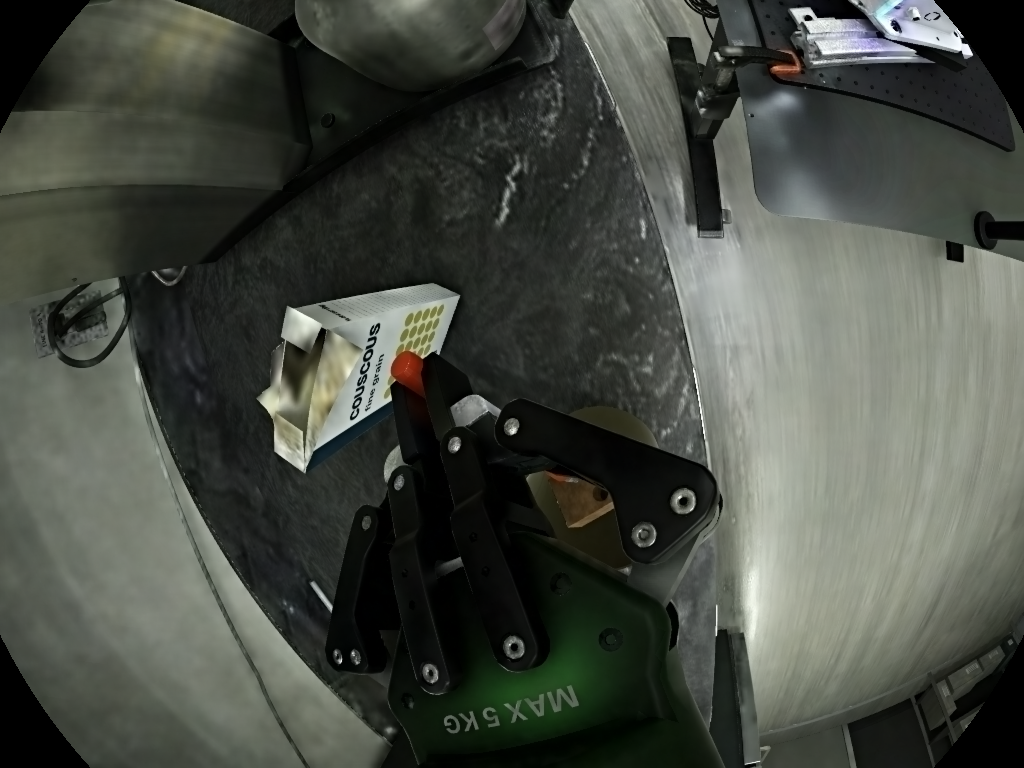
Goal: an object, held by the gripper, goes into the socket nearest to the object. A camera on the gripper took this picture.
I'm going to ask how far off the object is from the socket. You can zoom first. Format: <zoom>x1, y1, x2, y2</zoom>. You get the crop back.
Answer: <zoom>550, 430, 650, 530</zoom>
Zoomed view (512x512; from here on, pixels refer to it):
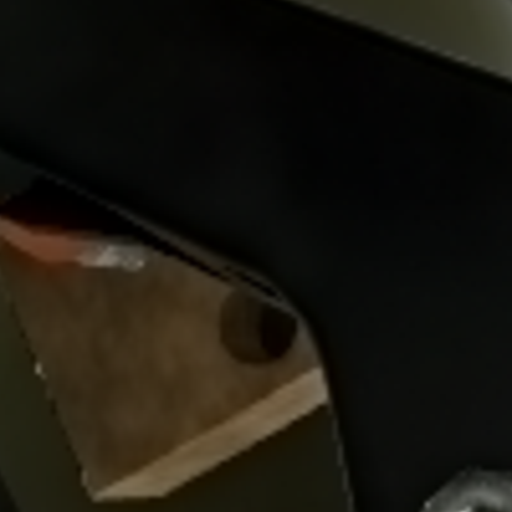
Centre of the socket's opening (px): (258, 322)
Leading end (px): (147, 265)
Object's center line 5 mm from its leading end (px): (130, 254)
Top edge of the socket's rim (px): (264, 277)
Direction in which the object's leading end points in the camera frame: [0.55, 0.46, 0.69]
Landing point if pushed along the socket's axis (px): (249, 281)
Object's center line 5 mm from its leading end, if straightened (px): (127, 262)
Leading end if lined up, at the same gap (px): (156, 310)
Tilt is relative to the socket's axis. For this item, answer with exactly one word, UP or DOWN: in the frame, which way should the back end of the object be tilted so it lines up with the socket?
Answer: DOWN
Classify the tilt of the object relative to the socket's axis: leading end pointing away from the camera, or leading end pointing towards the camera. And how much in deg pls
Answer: Unclear from this view: probably between 21.0° towards and 8.0° away. A closer look or another angle would help.
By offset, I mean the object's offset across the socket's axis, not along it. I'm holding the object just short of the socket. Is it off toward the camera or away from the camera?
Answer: It's off away from the camera.
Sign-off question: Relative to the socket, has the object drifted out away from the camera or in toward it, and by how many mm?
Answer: Out away from the camera, 2 mm
